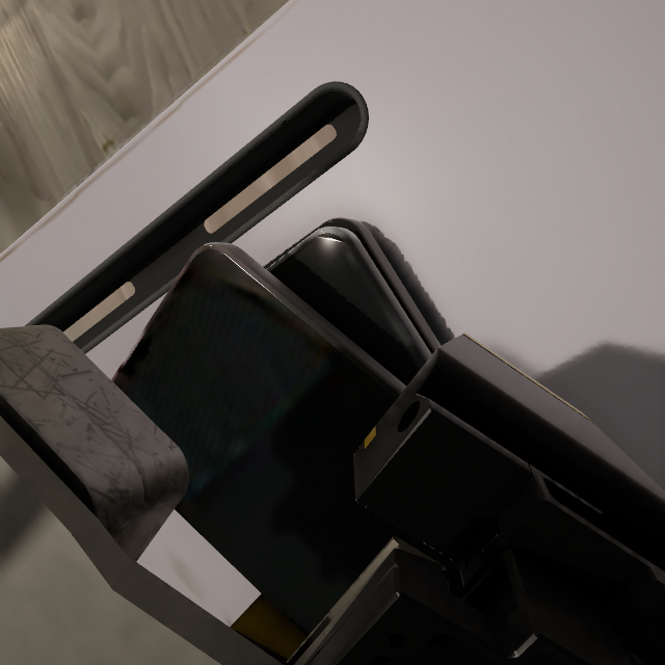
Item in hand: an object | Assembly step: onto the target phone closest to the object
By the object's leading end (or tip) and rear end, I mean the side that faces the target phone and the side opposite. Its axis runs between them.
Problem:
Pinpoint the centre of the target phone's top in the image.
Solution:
(374, 490)
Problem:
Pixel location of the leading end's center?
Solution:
(356, 504)
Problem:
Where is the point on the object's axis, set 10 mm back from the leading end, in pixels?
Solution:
(344, 516)
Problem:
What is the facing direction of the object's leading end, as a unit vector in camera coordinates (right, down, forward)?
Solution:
[0.35, -0.10, 0.93]
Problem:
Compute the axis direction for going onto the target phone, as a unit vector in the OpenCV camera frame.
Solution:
[0.36, -0.10, 0.93]
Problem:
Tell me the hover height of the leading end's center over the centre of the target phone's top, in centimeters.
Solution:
1.5 cm
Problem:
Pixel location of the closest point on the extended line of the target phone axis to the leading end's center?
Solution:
(357, 506)
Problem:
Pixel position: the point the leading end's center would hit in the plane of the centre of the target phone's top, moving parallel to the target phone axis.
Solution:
(373, 487)
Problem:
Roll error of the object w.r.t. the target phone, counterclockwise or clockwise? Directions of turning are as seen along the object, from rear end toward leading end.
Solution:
Counterclockwise
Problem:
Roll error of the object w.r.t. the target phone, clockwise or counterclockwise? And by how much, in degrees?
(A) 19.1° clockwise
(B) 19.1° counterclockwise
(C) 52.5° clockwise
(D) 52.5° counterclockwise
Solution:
B
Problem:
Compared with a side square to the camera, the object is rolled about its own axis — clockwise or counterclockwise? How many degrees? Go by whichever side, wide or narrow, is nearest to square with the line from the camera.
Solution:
Counterclockwise, 4.8°
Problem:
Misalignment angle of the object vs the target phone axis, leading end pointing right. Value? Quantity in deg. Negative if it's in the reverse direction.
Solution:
-1.0
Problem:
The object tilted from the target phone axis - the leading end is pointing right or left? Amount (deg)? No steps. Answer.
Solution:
Left, 1.0°
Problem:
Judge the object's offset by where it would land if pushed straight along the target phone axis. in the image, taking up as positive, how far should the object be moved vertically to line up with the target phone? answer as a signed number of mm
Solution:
-1 mm
